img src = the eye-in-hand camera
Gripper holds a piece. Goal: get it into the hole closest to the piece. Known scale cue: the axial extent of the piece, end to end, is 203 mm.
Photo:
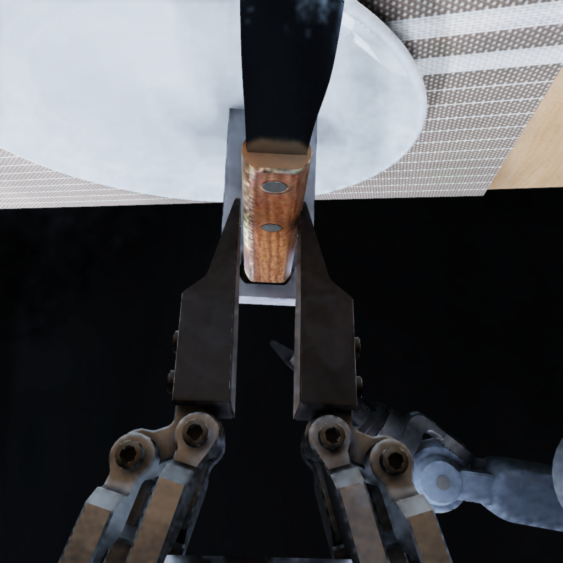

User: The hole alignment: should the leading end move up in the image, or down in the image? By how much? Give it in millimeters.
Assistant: up, 3 mm

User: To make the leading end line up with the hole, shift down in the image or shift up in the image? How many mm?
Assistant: up, 3 mm

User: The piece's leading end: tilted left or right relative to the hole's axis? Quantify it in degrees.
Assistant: right, 1°

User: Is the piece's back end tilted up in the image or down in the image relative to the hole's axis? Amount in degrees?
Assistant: up, 7°

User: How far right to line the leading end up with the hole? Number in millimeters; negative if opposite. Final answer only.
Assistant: -1

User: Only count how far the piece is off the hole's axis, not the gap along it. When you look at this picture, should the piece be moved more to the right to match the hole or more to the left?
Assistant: left

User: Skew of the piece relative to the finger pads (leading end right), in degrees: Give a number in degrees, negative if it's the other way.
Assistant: -1
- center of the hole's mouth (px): (265, 264)
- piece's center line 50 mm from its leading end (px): (271, 227)
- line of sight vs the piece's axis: 16°
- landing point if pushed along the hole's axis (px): (267, 270)
